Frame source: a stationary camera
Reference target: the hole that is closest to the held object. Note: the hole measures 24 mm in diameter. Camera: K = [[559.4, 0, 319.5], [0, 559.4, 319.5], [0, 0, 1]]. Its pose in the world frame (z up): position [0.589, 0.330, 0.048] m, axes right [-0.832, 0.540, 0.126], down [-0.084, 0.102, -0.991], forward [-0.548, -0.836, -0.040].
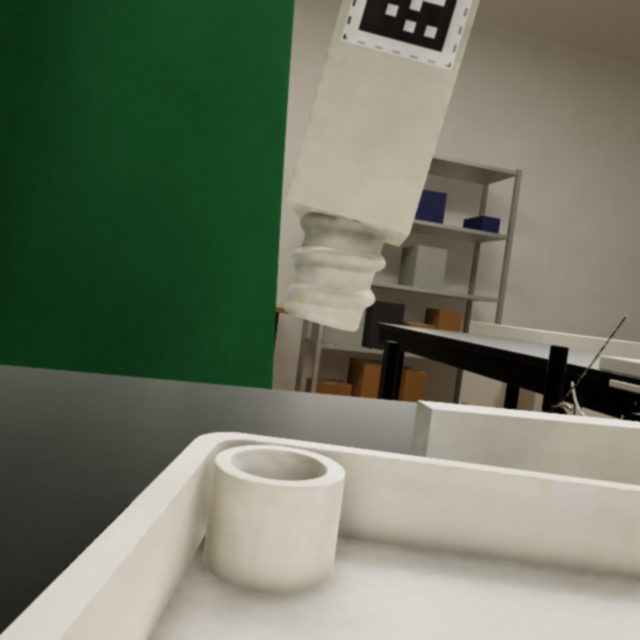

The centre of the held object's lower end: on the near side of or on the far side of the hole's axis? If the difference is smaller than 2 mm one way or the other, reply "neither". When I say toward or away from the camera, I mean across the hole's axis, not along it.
Far side
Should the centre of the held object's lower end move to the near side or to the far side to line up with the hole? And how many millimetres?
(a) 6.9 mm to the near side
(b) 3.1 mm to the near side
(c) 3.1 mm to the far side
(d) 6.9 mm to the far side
a
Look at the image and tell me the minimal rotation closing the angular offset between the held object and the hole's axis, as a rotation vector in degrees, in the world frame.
[6, 7, 0]
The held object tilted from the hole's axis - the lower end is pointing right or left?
Left
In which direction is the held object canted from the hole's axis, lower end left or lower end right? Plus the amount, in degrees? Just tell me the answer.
9° left
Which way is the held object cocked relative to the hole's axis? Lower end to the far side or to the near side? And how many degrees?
1° to the far side
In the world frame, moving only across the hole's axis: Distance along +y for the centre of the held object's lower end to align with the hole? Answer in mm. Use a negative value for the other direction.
2.7
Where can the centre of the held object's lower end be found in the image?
[319, 321]
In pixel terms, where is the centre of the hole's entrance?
[279, 463]
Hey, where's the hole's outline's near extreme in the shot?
[275, 479]
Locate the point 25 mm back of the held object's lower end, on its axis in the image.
[347, 228]
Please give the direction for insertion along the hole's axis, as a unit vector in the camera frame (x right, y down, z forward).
[-0.13, 0.99, 0.04]
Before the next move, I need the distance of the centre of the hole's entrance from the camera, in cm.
14.5 cm
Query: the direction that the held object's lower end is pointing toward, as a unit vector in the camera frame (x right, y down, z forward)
[-0.28, 0.96, 0.06]
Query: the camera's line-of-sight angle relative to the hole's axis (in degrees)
73
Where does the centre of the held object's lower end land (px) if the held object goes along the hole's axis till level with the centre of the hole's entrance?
[302, 458]
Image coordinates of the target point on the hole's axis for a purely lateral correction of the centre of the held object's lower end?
[297, 319]
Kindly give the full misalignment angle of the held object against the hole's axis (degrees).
9
